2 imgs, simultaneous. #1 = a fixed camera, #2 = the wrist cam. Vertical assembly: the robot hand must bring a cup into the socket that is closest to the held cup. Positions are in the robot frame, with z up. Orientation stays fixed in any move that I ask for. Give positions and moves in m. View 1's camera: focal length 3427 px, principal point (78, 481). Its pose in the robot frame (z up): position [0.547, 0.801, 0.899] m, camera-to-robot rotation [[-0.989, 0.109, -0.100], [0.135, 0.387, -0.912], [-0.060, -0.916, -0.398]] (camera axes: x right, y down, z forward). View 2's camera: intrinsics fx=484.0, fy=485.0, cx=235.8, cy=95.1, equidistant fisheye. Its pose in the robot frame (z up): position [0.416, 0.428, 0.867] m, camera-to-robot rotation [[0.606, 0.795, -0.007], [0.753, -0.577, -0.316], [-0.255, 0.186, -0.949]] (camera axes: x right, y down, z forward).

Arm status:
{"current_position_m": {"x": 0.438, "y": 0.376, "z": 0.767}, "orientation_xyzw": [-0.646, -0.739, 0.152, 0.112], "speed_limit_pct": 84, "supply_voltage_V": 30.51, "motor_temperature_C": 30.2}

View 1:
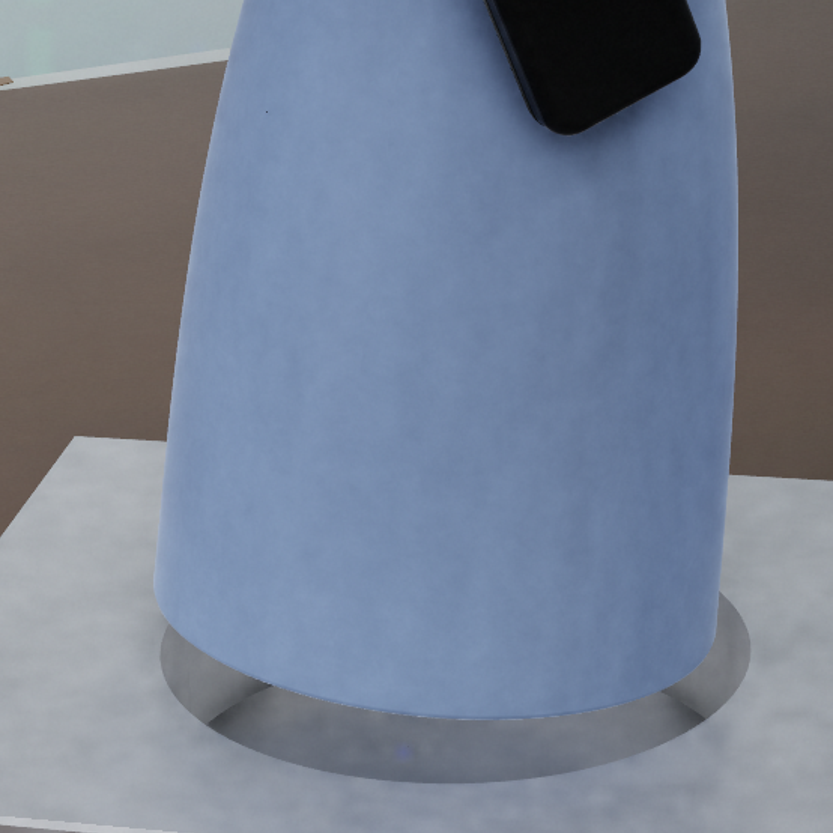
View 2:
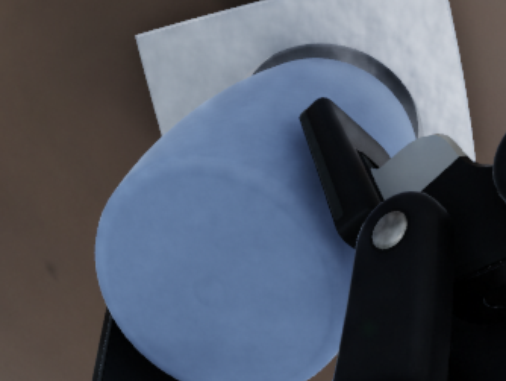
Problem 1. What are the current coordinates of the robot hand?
{"x": 0.438, "y": 0.376, "z": 0.767}

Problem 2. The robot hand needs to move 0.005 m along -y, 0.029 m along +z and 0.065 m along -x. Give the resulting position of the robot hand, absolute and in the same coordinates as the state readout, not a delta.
{"x": 0.373, "y": 0.371, "z": 0.796}
